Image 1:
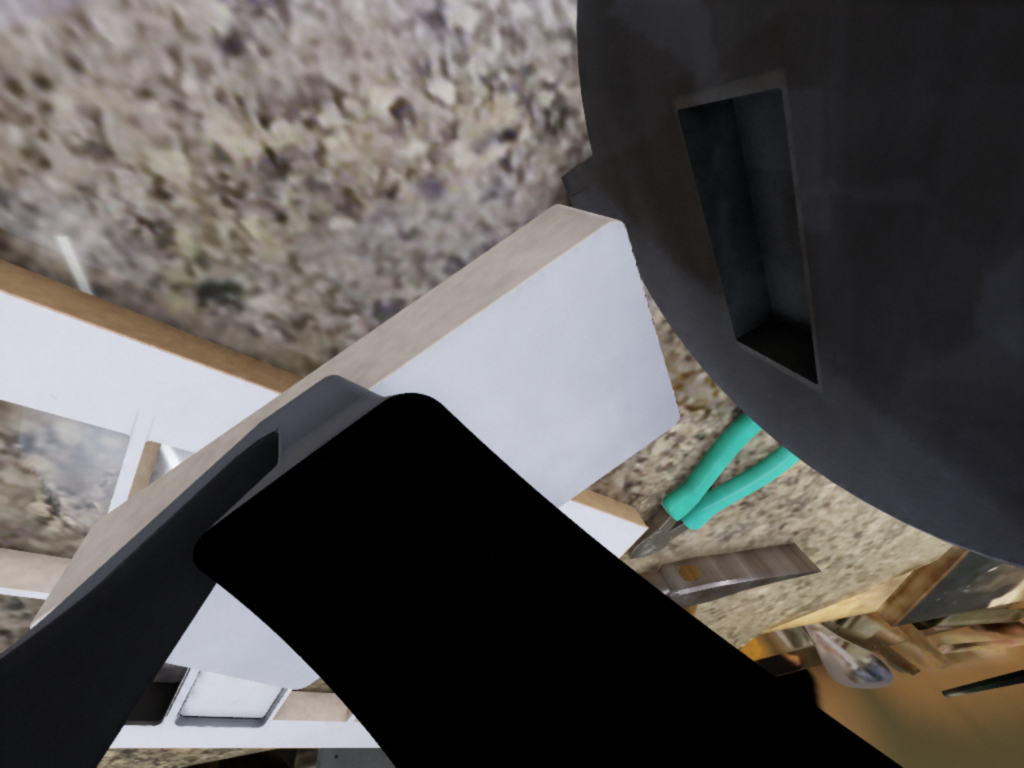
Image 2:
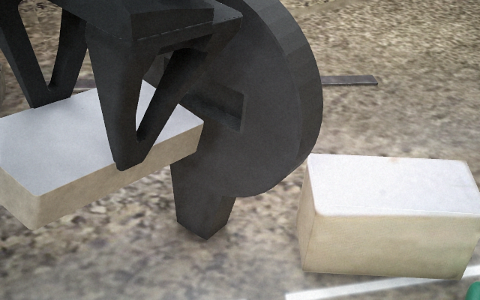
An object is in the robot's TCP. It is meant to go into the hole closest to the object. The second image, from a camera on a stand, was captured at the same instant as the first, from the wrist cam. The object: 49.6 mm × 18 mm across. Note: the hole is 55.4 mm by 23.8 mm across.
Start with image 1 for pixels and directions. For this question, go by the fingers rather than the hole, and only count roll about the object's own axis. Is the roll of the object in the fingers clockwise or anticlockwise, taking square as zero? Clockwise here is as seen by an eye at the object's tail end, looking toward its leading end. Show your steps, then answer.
Across its leading end, its midline runs from (589, 205) to (655, 398)
Square in the fingers, that would run from (583, 204) to (661, 403)
So it's rolled about 5° clockwise
So: clockwise
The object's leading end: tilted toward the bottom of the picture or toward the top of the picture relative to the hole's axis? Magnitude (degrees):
up, 3°
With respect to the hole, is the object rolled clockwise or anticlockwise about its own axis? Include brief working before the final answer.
Across its leading end, its midline runs from (589, 205) to (655, 398)
Matched to the hole, that would run from (581, 204) to (663, 404)
So it's rolled about 7° clockwise
So: clockwise
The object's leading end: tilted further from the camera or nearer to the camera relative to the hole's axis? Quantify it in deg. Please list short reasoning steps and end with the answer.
Leading end at (629, 321)
50 mm back along its center line: (423, 465)
If it were straight, that would be at (423, 448)
The difference has a component of 10.9 px nearer to the camera
At about 1.92 px/mm, that's 10.9 / 1.92 = 5.7 mm
Its tail end leans asin(5.7 / 50) = 7° that way, so its leading end points further from the camera
So: further, 7°
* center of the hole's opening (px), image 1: (751, 255)
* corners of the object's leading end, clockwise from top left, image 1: (563, 199), (623, 214), (682, 419), (632, 380)
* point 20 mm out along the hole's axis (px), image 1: (660, 311)
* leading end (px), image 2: (166, 112)
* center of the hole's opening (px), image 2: (201, 94)
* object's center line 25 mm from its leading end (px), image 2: (132, 126)
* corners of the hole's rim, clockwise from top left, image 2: (164, 56), (244, 94), (239, 132), (162, 93)
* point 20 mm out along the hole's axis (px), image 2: (176, 108)
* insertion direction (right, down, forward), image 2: [0.60, -0.42, 0.68]
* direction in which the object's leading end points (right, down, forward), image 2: [0.59, -0.31, 0.74]
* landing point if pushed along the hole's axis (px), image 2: (199, 94)
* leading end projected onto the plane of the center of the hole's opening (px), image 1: (747, 247)
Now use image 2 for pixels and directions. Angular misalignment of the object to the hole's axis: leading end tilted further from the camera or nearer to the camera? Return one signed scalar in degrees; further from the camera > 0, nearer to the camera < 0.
5
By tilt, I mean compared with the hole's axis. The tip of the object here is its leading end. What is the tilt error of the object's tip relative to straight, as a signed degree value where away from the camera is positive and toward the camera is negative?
+5°
